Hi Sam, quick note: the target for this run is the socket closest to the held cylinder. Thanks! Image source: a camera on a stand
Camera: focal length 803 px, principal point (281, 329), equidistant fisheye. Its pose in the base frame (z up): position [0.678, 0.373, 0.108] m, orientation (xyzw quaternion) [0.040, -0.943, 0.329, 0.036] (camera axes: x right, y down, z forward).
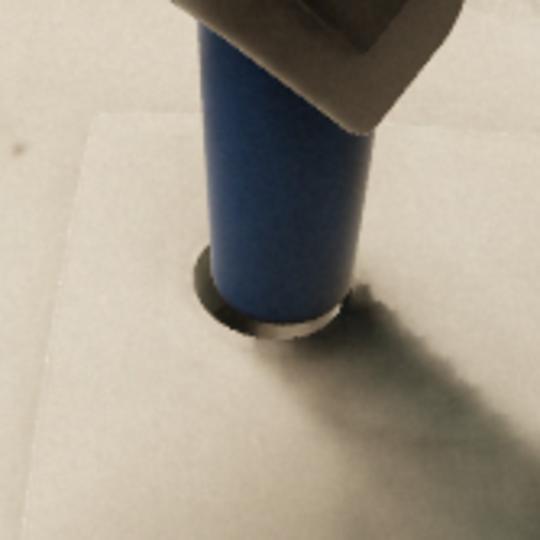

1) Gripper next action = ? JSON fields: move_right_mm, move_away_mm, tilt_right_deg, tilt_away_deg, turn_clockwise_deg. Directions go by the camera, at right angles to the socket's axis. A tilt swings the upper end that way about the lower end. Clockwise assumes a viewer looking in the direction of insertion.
{"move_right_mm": -1.2, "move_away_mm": 0.9, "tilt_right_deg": 3, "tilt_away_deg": 5, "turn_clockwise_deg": 0}
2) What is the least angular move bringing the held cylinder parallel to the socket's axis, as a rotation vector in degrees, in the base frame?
[5, -4, 0]
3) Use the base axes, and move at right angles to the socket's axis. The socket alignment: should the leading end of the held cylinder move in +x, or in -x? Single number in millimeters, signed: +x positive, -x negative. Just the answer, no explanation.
1
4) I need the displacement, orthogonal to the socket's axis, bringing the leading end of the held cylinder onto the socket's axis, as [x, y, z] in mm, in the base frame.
[1.2, -1.0, 0.0]
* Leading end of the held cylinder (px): (282, 269)
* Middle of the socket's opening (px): (270, 278)
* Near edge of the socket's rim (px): (261, 337)
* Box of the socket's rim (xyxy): [194, 224, 345, 337]
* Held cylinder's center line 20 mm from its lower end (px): (288, 133)
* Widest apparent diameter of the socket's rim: 152 px
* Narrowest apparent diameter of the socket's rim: 112 px
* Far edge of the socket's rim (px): (277, 225)
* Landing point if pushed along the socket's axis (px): (280, 285)
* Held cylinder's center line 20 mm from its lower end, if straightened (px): (303, 123)
